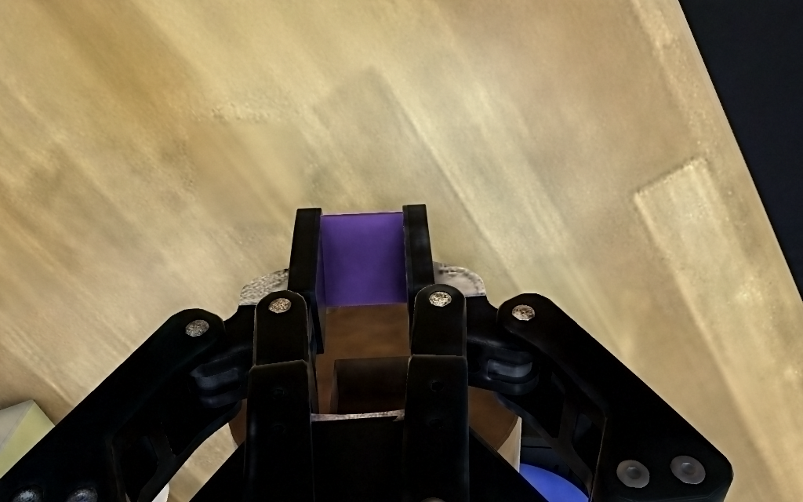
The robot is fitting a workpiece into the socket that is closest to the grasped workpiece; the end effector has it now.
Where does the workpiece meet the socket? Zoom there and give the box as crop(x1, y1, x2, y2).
crop(210, 192, 520, 502)
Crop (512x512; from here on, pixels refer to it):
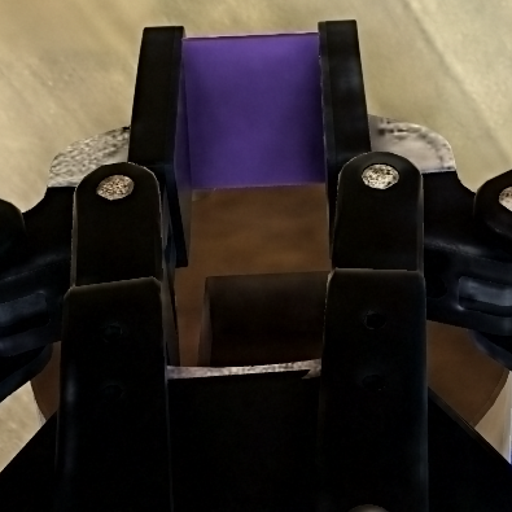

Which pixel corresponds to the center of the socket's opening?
(272, 317)

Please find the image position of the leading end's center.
(260, 177)

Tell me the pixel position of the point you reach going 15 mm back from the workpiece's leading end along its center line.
(256, 93)

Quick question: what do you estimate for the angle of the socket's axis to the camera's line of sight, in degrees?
50.7

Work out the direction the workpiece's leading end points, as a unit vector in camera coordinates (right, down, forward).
[0.04, 1.00, 0.07]

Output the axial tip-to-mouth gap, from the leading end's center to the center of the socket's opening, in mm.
32

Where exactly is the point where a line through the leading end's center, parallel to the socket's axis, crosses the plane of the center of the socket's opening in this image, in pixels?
(271, 317)

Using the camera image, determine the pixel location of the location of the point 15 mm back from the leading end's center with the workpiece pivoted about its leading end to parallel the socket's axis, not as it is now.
(254, 103)

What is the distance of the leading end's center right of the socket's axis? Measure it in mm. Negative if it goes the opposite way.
0

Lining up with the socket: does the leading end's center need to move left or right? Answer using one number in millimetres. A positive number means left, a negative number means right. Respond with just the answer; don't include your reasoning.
0

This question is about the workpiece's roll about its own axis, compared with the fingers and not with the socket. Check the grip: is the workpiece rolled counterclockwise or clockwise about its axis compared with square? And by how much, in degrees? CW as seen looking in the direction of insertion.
1.0° counterclockwise

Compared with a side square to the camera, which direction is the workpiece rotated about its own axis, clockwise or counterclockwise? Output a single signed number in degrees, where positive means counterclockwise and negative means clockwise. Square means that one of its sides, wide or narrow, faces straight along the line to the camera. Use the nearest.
-1.3

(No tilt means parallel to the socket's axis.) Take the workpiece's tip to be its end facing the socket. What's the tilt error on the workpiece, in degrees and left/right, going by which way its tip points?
1.9° left

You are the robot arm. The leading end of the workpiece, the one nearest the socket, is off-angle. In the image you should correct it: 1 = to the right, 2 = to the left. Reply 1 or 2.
1

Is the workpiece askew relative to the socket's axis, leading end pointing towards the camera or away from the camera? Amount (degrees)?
24.9° towards

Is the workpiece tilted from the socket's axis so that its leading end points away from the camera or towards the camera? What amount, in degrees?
24.9° towards
